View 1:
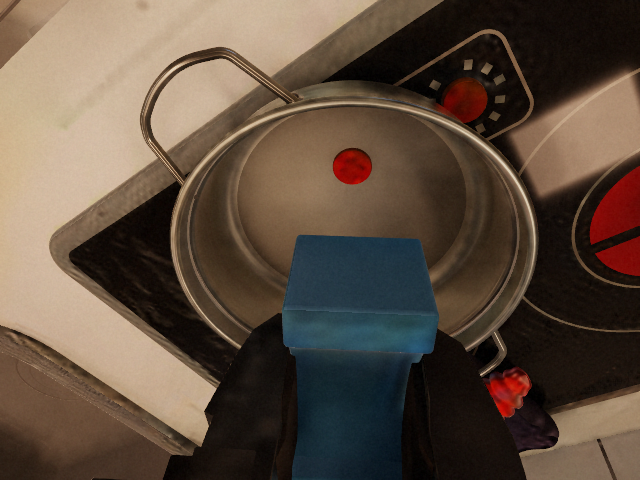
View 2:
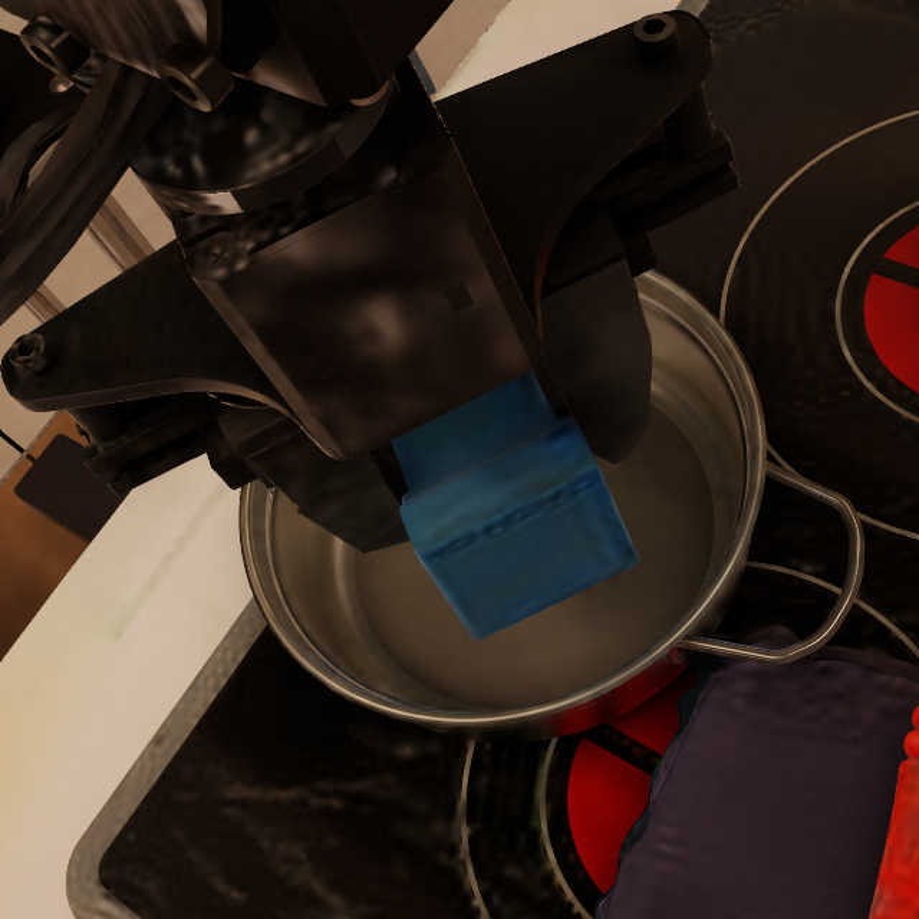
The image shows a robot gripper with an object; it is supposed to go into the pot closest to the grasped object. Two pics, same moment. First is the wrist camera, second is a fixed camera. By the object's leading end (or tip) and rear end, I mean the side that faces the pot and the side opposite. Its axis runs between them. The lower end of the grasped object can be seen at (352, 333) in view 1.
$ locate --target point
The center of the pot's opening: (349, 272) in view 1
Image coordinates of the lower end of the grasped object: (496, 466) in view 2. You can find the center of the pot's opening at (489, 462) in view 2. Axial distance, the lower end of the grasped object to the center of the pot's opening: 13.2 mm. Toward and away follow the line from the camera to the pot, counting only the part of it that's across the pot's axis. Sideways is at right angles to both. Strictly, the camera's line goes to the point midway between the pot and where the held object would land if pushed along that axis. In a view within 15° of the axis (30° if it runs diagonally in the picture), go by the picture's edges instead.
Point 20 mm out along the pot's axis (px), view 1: (348, 327)
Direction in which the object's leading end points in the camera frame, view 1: [0.06, -0.51, 0.86]
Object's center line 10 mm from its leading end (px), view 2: (478, 433)
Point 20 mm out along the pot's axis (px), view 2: (457, 407)
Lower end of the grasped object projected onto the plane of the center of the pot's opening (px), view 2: (516, 501)
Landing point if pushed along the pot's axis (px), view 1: (353, 299)
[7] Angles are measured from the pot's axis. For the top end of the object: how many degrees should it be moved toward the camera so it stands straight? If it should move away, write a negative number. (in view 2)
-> +6°
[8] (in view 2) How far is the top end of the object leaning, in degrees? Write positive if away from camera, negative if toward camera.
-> +6°
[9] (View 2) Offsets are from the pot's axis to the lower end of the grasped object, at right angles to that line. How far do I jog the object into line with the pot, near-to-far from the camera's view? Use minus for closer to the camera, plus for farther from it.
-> +10.2 mm
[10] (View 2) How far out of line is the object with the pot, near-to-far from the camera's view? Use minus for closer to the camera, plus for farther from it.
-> -10.2 mm
